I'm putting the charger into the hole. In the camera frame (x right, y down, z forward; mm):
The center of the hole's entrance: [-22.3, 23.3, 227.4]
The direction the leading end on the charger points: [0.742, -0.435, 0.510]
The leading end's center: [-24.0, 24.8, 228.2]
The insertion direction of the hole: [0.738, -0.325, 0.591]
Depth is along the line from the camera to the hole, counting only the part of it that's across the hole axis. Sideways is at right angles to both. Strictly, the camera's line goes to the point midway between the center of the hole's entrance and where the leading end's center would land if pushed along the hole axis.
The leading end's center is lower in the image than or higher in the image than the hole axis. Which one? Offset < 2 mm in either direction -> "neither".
neither

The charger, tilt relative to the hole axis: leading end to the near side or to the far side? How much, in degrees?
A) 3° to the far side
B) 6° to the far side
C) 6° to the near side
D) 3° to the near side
C

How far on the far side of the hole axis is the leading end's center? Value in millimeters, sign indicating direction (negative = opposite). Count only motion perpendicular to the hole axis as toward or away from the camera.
2.0

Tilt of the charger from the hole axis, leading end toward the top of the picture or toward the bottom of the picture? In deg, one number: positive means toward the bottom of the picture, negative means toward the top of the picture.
-5
